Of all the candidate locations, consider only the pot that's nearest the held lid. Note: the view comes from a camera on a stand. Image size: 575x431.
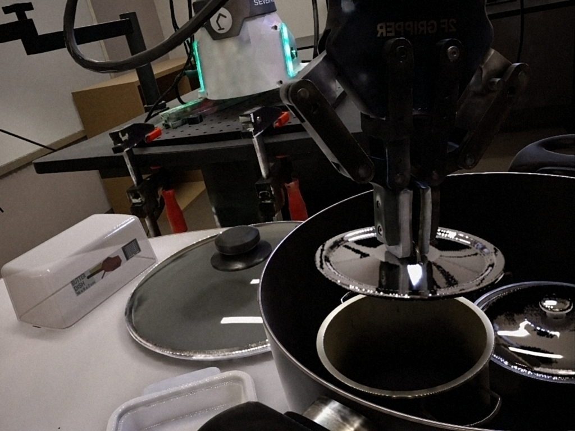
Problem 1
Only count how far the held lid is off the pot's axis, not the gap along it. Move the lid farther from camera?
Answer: No
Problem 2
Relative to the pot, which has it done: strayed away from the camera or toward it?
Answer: away
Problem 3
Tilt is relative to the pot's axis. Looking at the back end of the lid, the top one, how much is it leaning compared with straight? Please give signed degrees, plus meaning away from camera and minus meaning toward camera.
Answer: +7°
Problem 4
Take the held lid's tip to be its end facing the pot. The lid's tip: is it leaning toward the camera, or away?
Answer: toward
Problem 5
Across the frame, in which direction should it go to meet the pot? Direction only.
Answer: left
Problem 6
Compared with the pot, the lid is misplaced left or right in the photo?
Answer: Right
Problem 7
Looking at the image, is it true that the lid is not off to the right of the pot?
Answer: No
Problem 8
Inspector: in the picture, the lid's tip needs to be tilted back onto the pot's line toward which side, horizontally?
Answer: Right
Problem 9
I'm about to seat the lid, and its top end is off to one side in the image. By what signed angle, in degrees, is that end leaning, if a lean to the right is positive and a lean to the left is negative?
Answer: 6°
